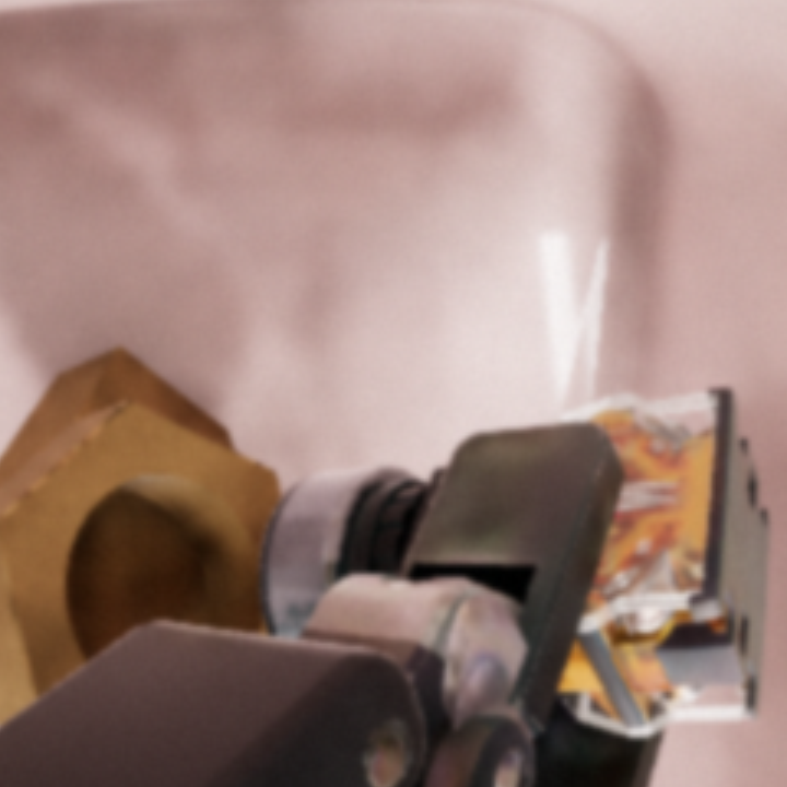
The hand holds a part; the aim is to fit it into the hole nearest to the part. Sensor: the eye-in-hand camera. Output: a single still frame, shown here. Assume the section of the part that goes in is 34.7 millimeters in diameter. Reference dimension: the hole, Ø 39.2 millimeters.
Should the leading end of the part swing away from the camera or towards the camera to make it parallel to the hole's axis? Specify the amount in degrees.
11 degrees away
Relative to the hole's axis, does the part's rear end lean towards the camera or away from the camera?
away
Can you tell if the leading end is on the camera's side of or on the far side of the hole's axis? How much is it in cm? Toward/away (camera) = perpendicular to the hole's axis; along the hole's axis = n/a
1.49 cm to the far side
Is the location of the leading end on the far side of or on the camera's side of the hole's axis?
far side
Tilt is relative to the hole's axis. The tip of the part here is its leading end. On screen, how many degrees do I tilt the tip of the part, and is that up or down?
3°, down
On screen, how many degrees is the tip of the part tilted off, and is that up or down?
3°, up
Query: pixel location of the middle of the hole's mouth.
[171, 591]
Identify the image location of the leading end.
[319, 582]
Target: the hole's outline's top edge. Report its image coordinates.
[161, 474]
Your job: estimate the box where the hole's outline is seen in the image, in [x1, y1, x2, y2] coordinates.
[65, 475, 264, 709]
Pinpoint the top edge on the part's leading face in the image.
[313, 479]
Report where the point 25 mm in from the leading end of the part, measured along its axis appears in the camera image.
[458, 576]
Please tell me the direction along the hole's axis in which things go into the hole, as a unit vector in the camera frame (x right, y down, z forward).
[-0.70, 0.22, 0.68]
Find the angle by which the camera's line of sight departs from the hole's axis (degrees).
33
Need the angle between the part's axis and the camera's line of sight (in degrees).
53
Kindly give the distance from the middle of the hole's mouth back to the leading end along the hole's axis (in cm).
2.01
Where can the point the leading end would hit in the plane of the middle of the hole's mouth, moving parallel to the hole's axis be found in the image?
[242, 589]
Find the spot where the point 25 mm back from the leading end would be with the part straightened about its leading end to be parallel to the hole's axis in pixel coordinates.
[438, 569]
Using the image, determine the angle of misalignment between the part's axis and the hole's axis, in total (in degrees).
12
